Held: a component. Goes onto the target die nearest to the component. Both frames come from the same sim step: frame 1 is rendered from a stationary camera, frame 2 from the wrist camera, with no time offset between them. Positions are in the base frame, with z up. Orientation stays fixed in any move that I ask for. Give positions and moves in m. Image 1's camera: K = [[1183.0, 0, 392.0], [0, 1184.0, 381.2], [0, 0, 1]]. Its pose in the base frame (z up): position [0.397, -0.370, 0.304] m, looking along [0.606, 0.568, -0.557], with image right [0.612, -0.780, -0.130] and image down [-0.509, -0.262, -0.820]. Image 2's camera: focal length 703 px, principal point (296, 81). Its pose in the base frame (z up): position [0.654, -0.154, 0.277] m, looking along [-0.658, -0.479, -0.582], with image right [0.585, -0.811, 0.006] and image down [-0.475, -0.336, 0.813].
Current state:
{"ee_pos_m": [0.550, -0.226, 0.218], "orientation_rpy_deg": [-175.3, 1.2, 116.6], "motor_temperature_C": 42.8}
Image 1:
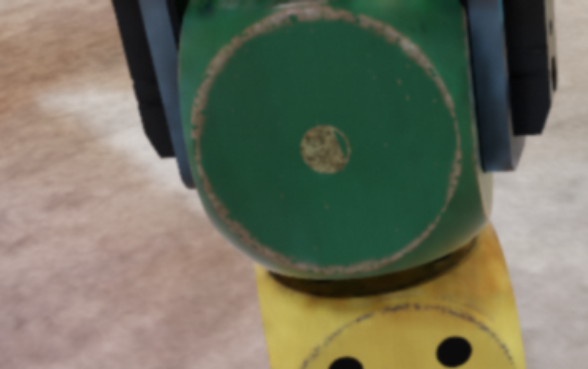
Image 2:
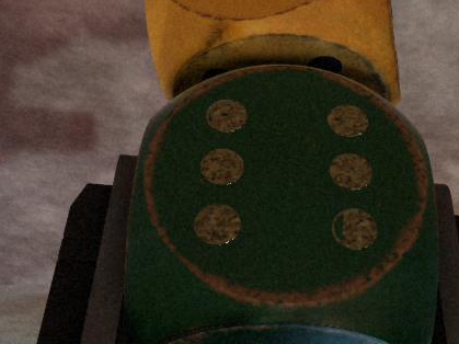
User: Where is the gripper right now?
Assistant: [0.550, -0.226, 0.218]

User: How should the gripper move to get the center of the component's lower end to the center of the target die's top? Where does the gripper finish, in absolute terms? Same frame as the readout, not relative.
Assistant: [0.555, -0.223, 0.213]
